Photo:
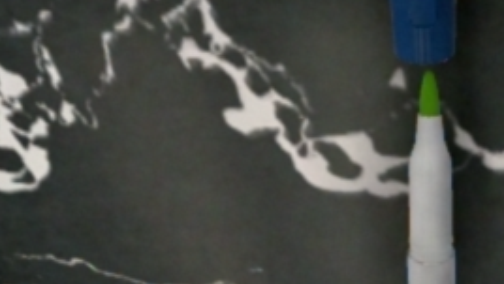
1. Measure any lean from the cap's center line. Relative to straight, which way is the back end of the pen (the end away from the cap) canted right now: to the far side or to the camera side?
Camera side
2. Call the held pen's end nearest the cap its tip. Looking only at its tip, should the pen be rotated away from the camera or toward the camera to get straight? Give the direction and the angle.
Toward the camera, 8°
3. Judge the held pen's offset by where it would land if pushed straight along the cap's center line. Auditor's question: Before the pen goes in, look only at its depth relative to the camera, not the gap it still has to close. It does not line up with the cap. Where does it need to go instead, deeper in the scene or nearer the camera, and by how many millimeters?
Deeper in the scene, 6.3 mm
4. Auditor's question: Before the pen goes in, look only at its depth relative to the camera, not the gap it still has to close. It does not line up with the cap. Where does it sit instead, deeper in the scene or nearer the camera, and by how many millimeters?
Nearer the camera, 6.3 mm
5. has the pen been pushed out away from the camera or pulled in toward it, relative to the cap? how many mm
pulled in toward the camera, 6.3 mm
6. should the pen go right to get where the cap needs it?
no
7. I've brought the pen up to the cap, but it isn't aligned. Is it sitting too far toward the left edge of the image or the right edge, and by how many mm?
The right edge, 0.6 mm
